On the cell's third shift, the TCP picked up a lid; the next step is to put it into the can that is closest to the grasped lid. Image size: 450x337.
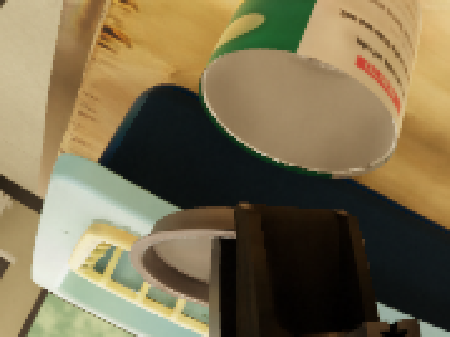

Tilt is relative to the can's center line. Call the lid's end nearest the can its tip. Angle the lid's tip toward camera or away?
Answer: toward

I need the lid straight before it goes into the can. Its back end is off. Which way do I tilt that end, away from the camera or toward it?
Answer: Away from the camera.

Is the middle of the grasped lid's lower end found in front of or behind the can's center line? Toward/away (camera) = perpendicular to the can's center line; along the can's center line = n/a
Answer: behind

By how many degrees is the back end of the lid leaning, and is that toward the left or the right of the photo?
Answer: 11°, toward the right.

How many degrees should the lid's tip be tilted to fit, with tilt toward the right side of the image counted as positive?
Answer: 11°

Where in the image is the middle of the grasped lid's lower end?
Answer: [250, 254]

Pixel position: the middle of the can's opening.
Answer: [296, 116]

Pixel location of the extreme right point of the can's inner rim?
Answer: [390, 150]

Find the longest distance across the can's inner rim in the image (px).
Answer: 198 px

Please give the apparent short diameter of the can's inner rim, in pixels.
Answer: 110 px

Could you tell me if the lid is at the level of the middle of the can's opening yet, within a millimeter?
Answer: no

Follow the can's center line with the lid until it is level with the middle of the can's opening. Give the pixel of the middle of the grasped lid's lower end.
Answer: [298, 126]
